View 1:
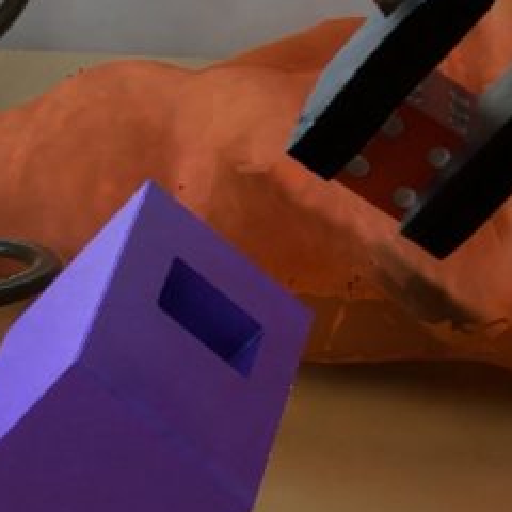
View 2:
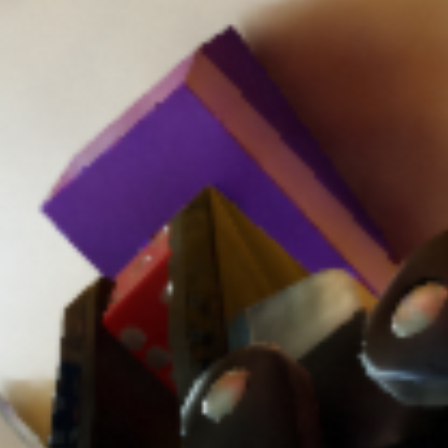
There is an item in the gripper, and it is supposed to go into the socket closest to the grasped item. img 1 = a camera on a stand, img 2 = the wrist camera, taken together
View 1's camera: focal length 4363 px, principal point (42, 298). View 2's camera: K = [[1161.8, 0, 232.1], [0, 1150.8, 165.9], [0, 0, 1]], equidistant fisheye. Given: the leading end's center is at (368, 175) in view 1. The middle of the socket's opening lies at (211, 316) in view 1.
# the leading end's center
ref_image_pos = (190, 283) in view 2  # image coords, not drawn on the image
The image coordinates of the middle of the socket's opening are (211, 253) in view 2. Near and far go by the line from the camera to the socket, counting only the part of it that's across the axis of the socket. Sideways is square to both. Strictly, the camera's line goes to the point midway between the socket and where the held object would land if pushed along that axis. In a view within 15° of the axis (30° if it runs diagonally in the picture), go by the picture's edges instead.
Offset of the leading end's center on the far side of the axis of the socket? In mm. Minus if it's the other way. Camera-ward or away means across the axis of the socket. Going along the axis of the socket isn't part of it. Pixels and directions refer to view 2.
-5.4
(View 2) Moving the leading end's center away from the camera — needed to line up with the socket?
Yes
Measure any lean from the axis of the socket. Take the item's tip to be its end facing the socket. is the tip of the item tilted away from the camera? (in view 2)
no
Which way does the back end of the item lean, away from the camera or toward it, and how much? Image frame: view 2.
Away from the camera, 4 degrees.
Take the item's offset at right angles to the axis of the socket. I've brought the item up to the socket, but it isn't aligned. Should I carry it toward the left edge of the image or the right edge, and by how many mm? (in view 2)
The right edge, 2.1 mm
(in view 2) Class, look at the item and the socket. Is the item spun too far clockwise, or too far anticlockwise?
anticlockwise
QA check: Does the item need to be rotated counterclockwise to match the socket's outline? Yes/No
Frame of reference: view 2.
No
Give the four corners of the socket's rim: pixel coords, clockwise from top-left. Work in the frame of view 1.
(175, 254), (265, 327), (248, 380), (155, 305)
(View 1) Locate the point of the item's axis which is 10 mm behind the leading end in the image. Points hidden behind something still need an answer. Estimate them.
(414, 120)
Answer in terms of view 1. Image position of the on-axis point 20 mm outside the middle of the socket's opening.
(309, 214)
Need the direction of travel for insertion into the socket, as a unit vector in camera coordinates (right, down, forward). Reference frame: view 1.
[-0.61, 0.65, 0.45]
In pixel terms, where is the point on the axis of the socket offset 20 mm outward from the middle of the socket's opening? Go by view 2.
(203, 303)
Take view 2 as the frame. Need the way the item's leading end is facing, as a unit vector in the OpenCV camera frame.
[0.06, -0.32, 0.94]
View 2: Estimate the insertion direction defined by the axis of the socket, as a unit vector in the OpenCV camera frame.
[0.04, -0.26, 0.97]
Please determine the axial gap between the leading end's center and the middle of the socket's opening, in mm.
27.4 mm
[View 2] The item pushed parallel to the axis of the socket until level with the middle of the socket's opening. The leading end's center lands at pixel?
(203, 216)
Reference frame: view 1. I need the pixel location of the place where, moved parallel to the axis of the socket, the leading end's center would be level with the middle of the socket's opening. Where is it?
(234, 314)
